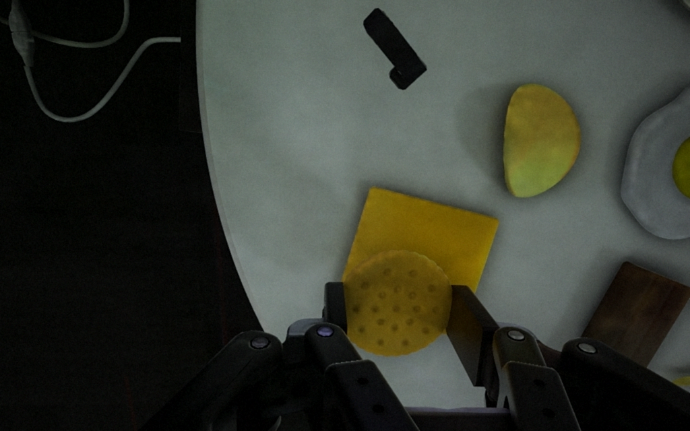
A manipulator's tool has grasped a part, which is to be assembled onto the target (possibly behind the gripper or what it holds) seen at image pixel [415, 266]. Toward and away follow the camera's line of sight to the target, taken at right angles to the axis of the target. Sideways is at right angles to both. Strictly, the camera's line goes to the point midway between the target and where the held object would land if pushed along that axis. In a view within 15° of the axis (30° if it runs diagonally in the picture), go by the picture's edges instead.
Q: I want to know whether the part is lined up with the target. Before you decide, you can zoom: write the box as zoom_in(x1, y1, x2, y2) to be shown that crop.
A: zoom_in(190, 10, 590, 410)
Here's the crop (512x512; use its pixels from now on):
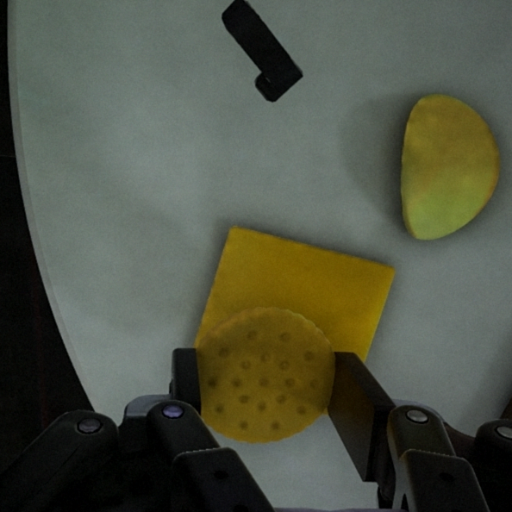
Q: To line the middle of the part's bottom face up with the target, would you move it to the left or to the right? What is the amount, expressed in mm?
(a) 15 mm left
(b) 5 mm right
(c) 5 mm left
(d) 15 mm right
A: d
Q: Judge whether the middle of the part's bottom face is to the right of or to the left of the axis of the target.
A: left
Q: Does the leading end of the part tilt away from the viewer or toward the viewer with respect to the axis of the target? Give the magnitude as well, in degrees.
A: 7.3° toward
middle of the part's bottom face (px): x=261, y=374
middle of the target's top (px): x=288, y=327
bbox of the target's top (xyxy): [182, 223, 399, 423]
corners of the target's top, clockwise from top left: x=227, y=223, x=399, y=268, x=344, y=423, x=182, y=384
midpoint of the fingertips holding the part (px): x=261, y=374
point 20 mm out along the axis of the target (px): x=298, y=348
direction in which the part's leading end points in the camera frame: [-0.04, -0.35, 0.94]
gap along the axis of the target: 31 mm
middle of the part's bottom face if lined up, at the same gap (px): x=305, y=361
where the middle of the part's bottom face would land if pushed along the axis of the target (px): x=250, y=339
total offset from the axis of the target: 15 mm
